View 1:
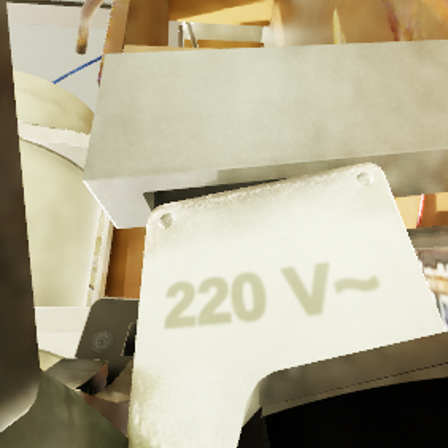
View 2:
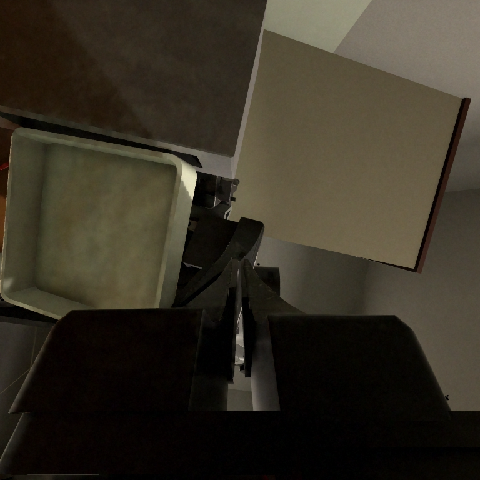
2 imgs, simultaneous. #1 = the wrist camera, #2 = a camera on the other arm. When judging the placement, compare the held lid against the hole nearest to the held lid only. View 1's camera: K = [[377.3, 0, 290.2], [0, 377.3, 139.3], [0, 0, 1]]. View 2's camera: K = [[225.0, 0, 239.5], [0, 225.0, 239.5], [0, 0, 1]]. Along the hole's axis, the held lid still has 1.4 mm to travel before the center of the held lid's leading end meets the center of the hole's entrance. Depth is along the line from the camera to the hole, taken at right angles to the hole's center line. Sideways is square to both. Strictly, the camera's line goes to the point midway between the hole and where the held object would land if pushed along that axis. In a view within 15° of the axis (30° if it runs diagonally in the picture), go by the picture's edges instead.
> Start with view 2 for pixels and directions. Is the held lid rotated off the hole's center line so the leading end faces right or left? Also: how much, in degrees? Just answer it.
left, 3°
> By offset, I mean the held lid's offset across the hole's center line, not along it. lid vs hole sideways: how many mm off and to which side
1.3 mm, right
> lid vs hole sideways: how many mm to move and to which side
1.3 mm, left
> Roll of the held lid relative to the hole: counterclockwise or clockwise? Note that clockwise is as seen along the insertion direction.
counterclockwise
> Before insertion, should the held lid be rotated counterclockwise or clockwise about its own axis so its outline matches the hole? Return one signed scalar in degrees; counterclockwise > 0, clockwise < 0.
-11
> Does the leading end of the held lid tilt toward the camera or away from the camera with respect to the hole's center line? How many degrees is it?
toward, 4°
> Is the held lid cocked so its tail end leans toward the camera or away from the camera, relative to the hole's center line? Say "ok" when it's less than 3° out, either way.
away
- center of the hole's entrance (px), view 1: (268, 192)
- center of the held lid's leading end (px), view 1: (267, 193)
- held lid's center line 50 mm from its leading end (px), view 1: (289, 350)
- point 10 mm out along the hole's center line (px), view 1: (271, 218)
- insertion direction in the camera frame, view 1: [-0.16, -0.80, 0.58]
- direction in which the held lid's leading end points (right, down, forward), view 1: [-0.16, -0.75, 0.64]
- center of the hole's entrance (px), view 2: (104, 140)
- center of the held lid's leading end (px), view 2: (106, 145)
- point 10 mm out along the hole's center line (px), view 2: (99, 164)
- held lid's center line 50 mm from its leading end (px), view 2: (92, 257)
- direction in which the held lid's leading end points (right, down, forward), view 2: [0.21, -0.97, -0.13]
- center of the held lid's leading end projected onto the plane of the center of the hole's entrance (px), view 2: (107, 142)
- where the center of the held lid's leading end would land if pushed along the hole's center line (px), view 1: (266, 190)
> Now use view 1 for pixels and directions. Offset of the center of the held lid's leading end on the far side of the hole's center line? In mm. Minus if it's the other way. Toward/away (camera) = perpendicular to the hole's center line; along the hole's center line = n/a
-1.6
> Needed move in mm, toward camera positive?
-1.6 mm
